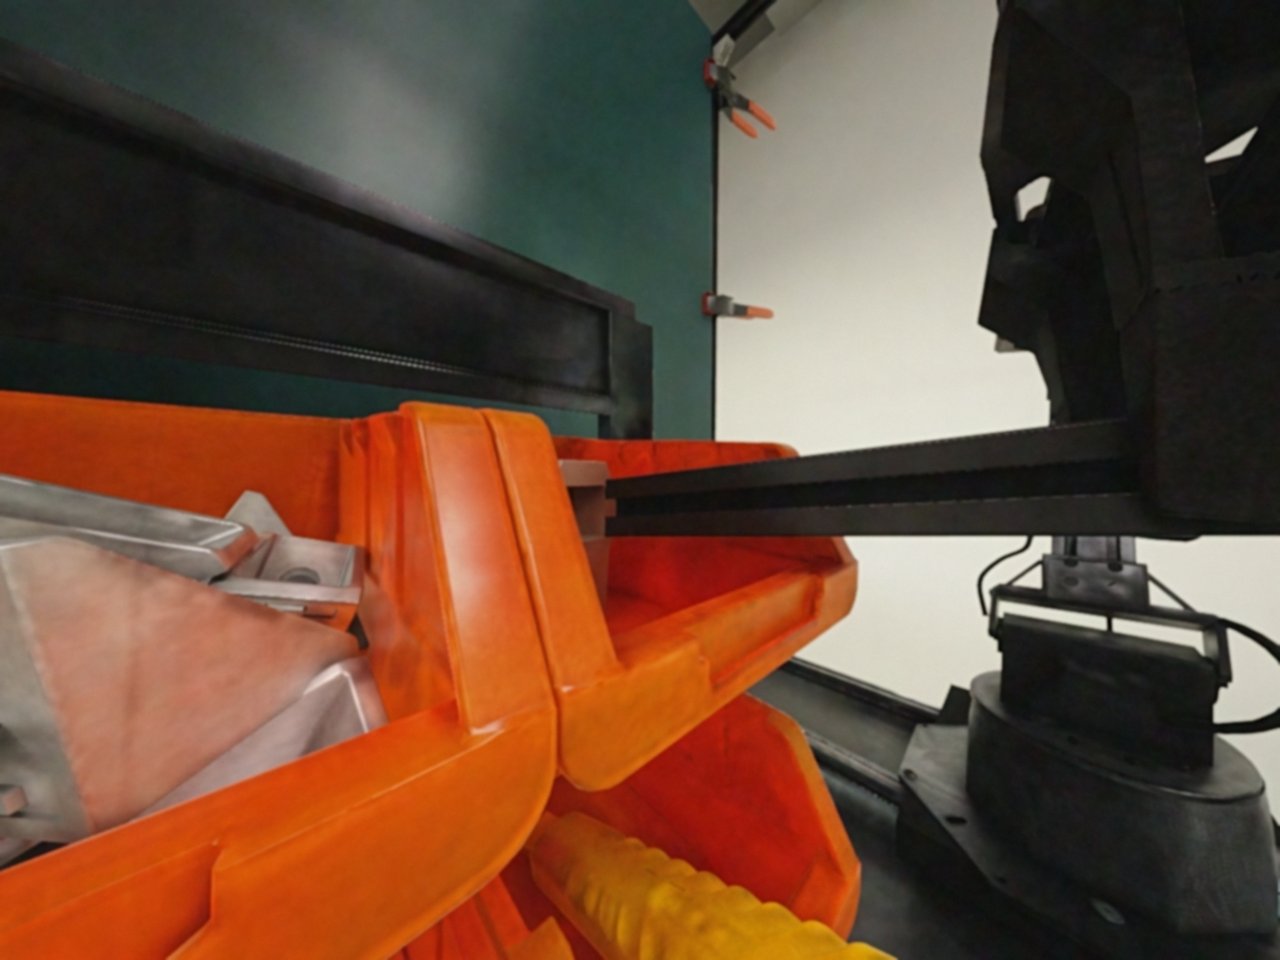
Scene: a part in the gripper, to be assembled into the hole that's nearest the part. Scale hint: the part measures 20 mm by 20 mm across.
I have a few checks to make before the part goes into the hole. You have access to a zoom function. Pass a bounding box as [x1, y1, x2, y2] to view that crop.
[510, 320, 820, 630]
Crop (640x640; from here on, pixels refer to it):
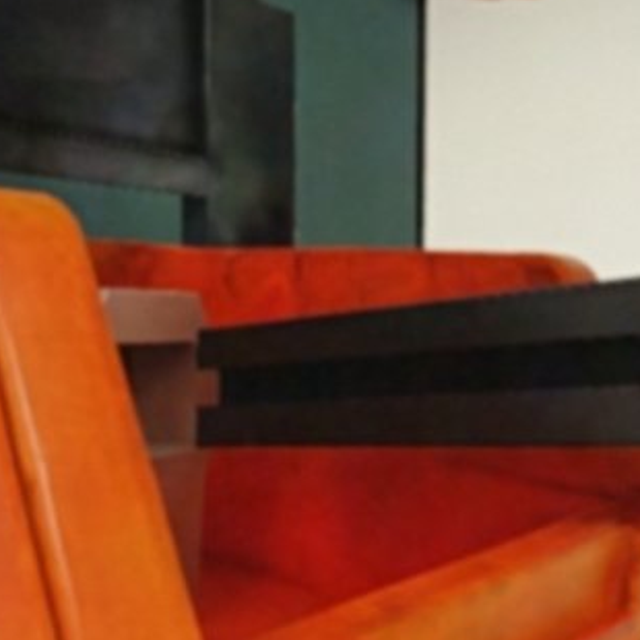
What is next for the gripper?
Swing the part's back end 6 degrees toward the bottom of the picture, pivoting on its leading end. Turn it 7 degrees counterclockwise, as seen from its back end. Shift the part 2.8 mm toward the bottom of the picture and 4.0 mm to the near side. Then guide it straight in.
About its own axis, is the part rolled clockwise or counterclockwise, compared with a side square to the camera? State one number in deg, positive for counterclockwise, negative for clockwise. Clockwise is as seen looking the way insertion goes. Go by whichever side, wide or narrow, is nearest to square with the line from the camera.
-5
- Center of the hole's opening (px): [155, 399]
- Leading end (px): [233, 391]
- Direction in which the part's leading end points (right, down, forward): [-0.80, 0.09, 0.59]
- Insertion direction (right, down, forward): [-0.80, -0.02, 0.60]
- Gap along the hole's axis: 14.8 mm
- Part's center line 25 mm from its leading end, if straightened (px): [357, 401]
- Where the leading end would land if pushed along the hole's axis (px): [172, 386]
